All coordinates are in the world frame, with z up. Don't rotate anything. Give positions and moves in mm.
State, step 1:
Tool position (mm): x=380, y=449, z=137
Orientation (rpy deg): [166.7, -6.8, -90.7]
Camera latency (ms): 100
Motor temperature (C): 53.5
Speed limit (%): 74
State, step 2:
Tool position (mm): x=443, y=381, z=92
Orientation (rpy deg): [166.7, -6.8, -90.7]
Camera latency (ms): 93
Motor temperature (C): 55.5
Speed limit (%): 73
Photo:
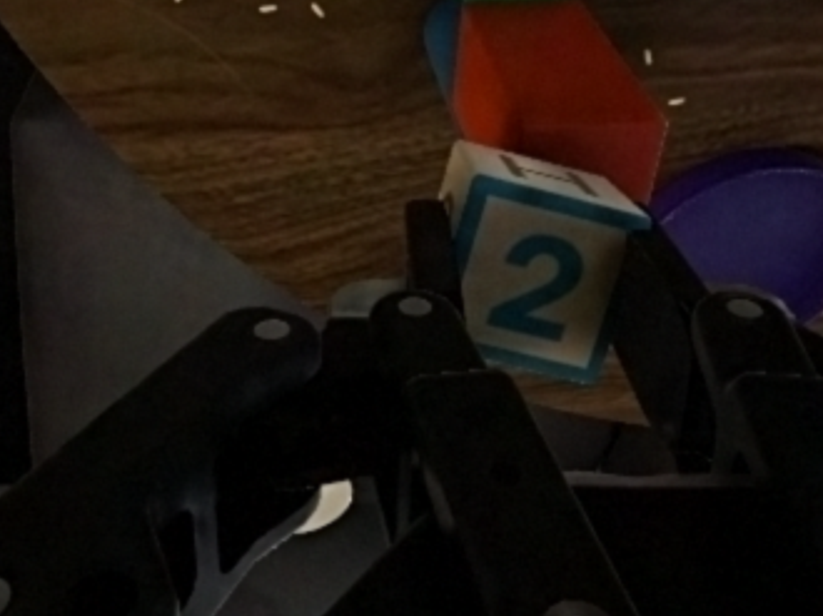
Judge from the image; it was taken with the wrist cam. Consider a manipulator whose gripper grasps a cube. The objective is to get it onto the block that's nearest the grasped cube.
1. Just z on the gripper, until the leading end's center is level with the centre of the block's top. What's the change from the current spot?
x=0, y=0, z=-8
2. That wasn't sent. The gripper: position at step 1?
x=380, y=449, z=137
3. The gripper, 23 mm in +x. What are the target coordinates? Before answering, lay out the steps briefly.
Now at x=443, y=381, z=92
Move by x=23, y=0, z=0
x: 443 + 23 = 466
y: 381 + 0 = 381
z: 92 + 0 = 92
So: x=466, y=381, z=92
